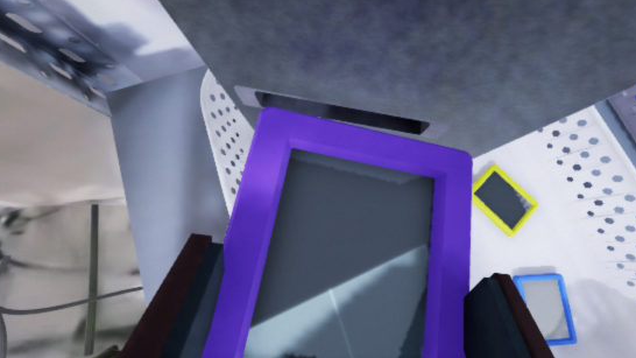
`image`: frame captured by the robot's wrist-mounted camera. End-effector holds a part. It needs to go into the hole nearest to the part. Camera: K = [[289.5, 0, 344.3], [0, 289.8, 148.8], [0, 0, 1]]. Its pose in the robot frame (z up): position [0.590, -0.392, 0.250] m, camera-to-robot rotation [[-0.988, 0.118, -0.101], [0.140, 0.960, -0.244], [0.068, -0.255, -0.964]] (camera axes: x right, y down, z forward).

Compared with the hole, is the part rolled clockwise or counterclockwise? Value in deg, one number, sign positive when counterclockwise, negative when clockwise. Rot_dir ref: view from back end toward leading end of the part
-7
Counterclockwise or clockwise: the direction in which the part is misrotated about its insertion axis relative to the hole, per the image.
clockwise
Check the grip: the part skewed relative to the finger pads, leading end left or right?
right
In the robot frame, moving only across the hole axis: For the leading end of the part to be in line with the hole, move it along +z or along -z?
-z
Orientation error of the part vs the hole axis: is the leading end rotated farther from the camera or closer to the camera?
farther
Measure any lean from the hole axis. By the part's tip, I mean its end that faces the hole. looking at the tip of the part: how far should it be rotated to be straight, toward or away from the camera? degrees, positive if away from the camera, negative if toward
-3°
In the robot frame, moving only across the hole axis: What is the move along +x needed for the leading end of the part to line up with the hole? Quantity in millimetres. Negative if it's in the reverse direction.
9.7
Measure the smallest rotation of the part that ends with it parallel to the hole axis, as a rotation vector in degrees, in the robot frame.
[-3, 1, 0]
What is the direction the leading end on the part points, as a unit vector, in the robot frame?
[-0.30, -0.95, -0.05]
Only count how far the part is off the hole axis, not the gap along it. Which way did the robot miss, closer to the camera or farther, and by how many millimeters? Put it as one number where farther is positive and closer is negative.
-22.1 mm
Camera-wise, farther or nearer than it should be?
Nearer
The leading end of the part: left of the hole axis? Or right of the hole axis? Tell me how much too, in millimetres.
11.0 mm right
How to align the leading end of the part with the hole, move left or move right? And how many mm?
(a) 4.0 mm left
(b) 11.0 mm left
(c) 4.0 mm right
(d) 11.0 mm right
b
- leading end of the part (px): (368, 134)
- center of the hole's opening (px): (341, 114)
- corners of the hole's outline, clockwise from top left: (252, 90), (432, 123), (419, 135), (260, 106)
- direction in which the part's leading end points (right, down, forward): [0.16, -0.94, 0.31]
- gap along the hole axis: 14.6 mm
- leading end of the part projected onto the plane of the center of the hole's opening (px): (374, 95)
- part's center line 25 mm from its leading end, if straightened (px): (357, 208)
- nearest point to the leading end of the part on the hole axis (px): (336, 146)
